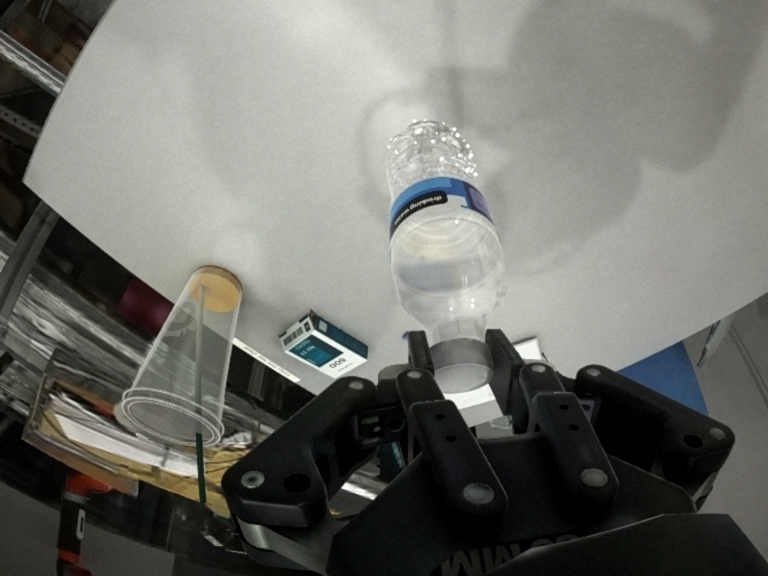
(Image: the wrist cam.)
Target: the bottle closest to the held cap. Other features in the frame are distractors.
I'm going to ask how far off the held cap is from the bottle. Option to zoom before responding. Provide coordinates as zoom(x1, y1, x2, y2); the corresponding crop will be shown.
zoom(380, 280, 500, 400)
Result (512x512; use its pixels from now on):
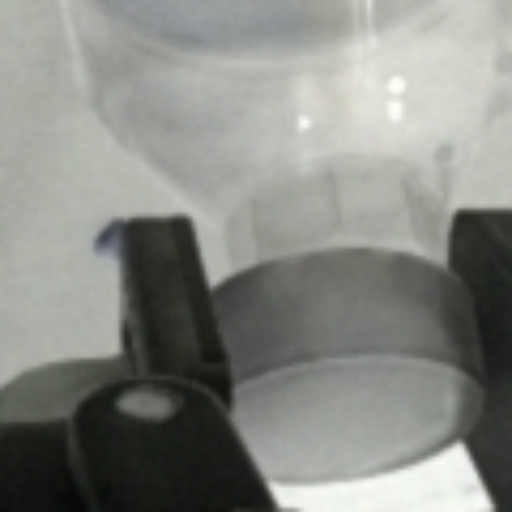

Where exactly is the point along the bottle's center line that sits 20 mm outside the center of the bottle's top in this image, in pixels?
x=372, y=459

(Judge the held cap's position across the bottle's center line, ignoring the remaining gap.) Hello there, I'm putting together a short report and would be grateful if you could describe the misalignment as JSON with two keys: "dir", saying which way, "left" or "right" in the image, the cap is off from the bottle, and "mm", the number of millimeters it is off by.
{"dir": "left", "mm": 3}

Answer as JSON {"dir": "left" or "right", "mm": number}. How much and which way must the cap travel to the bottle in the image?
{"dir": "right", "mm": 3}

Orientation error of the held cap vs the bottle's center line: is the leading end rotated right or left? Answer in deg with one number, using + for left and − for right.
-1

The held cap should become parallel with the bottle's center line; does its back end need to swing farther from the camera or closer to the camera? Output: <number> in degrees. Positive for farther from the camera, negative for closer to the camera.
-6

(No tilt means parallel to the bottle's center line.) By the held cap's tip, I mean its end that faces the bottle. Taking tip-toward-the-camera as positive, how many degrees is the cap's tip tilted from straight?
6 degrees

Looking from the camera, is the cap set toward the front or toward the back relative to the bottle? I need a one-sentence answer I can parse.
It is set toward the front.

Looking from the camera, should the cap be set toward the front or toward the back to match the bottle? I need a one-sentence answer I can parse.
It should be set toward the back.

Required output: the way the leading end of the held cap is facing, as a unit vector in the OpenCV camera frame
[-0.01, -0.78, 0.62]

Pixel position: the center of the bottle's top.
x=348, y=295

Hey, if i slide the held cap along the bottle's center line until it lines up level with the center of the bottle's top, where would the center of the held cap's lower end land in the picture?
x=317, y=263

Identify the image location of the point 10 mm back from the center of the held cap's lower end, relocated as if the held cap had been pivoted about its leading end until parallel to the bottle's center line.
x=336, y=404

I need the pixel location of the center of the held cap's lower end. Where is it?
x=325, y=319

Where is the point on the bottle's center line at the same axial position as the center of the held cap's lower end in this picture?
x=356, y=350
